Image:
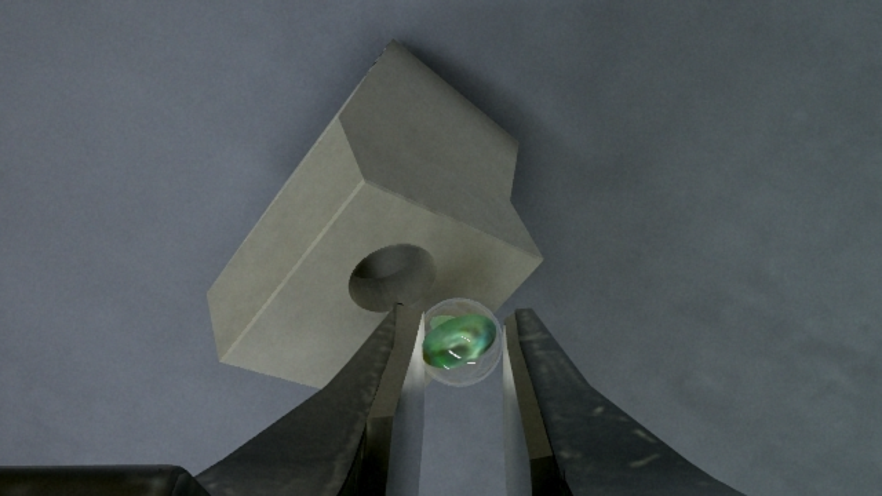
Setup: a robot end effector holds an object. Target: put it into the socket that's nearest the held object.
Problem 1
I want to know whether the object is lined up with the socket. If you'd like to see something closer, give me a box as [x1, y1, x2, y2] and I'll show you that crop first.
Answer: [300, 200, 580, 480]
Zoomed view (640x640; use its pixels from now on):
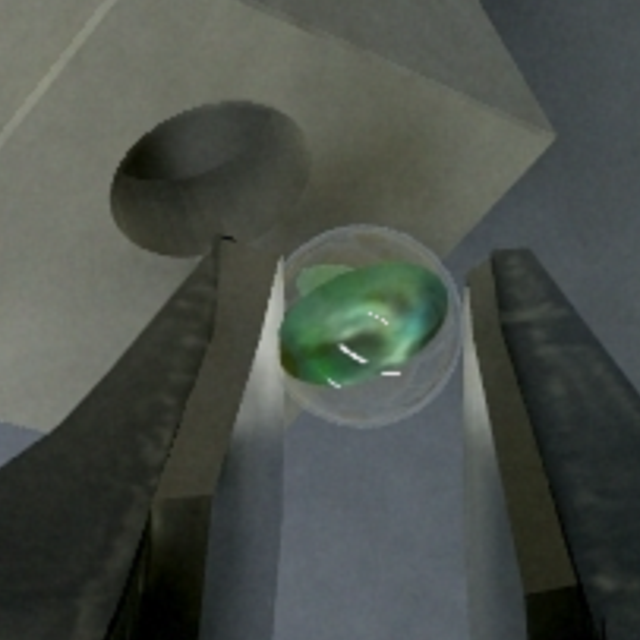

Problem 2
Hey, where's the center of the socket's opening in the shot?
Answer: (212, 181)

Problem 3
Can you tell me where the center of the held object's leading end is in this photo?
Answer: (331, 252)

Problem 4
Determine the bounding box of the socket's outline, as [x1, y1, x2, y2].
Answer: [109, 101, 311, 257]

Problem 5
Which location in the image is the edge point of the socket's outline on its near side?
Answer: (181, 112)

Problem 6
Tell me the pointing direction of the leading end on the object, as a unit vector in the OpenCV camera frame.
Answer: [-0.32, -0.69, 0.66]

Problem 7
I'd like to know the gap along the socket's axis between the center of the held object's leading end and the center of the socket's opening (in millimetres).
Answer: 4.6

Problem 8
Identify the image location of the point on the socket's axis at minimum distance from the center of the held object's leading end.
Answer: (229, 225)

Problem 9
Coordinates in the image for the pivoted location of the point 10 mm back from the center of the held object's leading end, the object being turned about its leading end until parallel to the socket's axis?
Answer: (375, 353)

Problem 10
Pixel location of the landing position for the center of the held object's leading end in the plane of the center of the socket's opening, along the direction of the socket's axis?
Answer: (312, 209)

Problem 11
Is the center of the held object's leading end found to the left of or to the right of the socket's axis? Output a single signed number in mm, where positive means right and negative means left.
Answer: +5.9

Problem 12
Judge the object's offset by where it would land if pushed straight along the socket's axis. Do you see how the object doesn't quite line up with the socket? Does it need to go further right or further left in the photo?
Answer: It needs to go further left.

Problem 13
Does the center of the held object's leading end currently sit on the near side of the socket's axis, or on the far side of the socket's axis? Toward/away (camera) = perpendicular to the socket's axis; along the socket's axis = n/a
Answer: far side

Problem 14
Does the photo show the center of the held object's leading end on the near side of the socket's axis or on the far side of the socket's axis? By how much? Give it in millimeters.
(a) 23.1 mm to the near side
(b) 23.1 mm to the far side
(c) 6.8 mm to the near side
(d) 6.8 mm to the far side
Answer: d

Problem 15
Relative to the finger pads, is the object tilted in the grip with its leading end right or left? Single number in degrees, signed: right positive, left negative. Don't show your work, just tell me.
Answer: -20
